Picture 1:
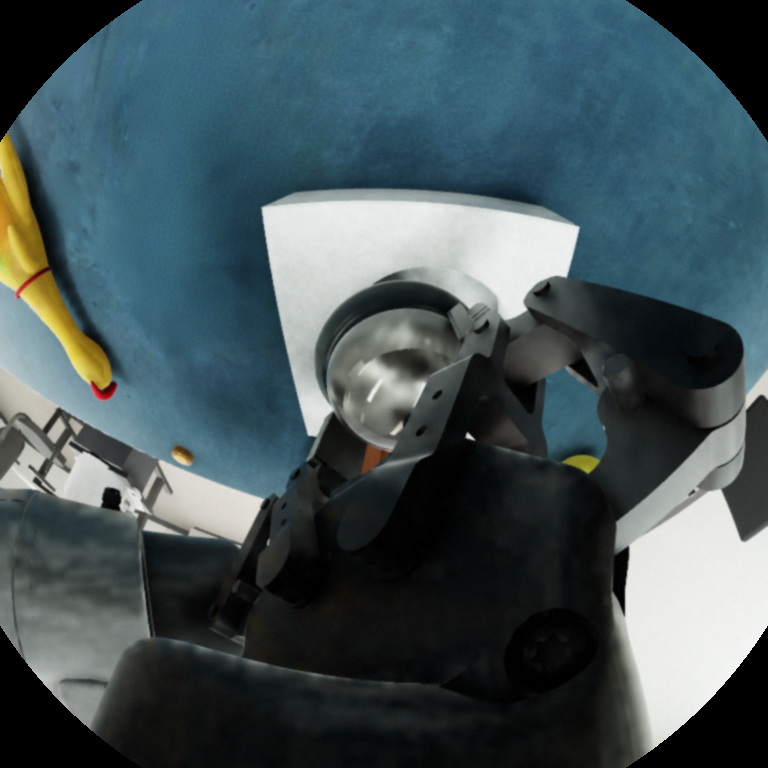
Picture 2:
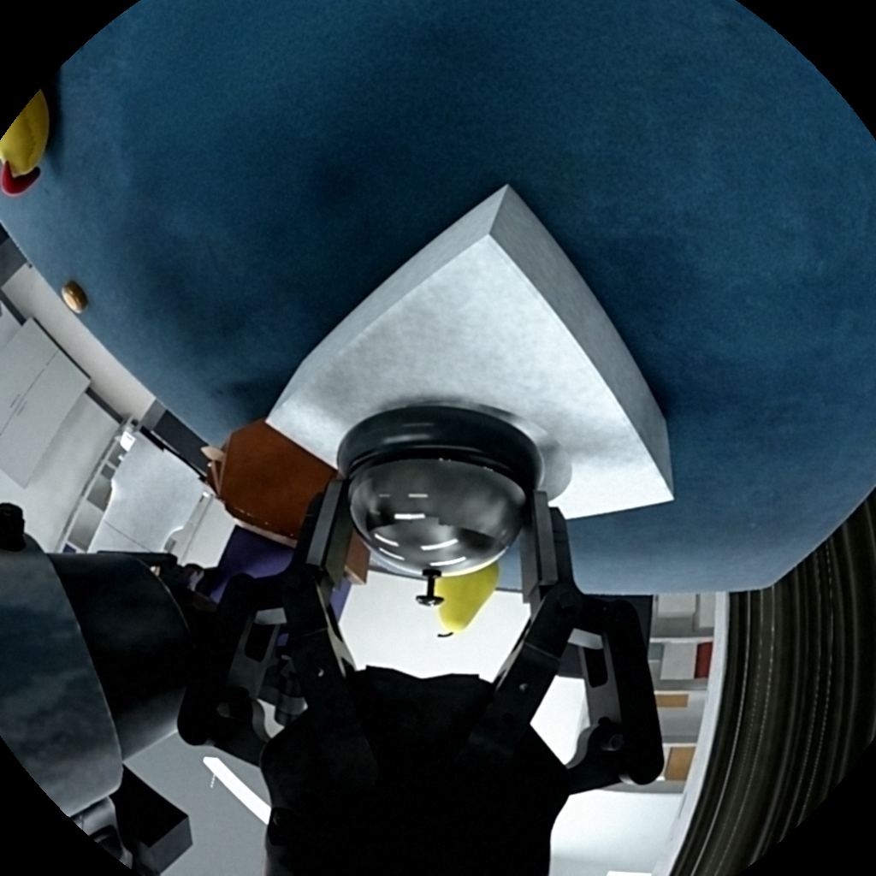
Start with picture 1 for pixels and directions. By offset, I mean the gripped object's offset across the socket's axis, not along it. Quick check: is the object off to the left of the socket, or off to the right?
It's off to the left.
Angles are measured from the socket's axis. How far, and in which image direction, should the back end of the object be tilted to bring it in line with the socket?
7° to the left
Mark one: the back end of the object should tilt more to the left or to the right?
left
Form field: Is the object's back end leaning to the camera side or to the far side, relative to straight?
The back end leans 8° to the camera side.
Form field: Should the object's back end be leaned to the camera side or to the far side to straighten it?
The back end should be leaned 8° to the far side.
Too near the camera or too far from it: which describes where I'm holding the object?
Too far from it.
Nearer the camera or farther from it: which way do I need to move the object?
Nearer the camera.
